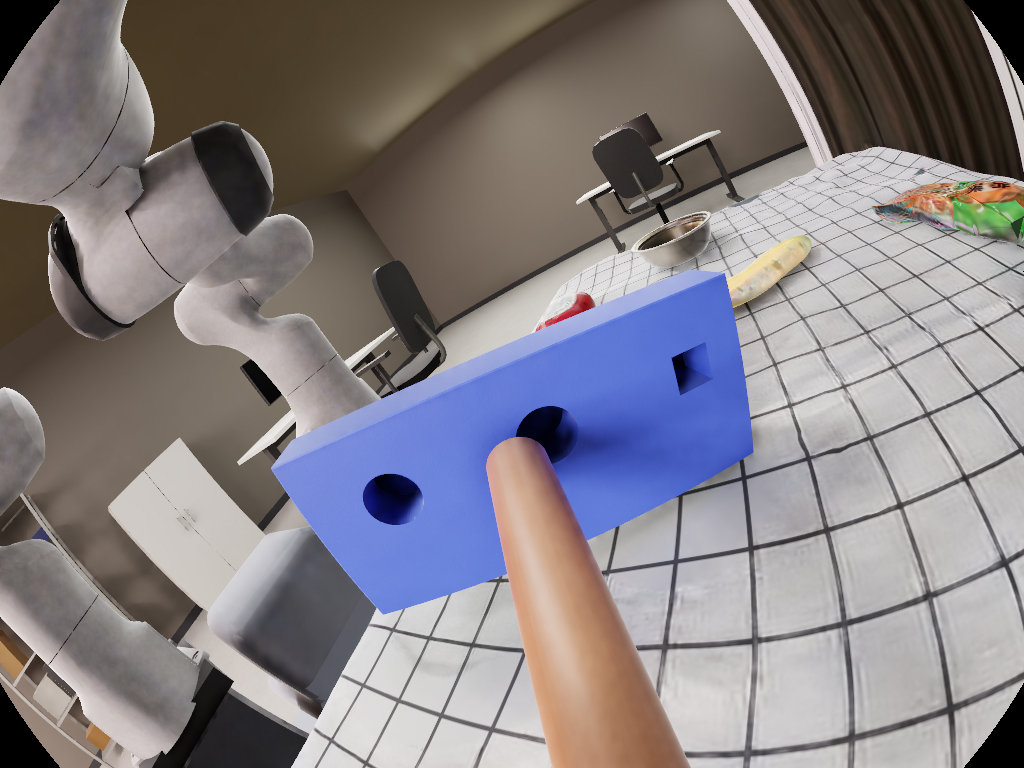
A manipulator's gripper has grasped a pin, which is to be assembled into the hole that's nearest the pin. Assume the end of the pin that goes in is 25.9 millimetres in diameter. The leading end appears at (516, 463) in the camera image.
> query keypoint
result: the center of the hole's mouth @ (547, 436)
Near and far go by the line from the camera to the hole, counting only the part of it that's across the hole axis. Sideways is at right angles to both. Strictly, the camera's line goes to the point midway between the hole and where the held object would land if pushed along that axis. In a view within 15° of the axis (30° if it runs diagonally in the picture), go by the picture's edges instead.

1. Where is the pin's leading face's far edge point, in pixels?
(528, 485)
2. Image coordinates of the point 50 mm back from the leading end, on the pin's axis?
(543, 544)
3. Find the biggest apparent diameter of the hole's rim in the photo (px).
64 px
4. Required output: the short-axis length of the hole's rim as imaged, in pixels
56 px
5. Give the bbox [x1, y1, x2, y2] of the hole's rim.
[515, 406, 578, 464]
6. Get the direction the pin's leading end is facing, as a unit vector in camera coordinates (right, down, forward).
[-0.16, -0.35, 0.92]
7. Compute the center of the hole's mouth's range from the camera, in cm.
18.0 cm
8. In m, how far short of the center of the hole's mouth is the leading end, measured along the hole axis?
0.0110 m
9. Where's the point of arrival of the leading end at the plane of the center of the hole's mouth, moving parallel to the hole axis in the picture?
(512, 451)
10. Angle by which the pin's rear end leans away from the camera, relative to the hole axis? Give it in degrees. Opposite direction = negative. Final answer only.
3
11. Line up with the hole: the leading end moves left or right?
Right
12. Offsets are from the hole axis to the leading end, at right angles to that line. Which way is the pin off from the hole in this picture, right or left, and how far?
Left, 16.7 mm
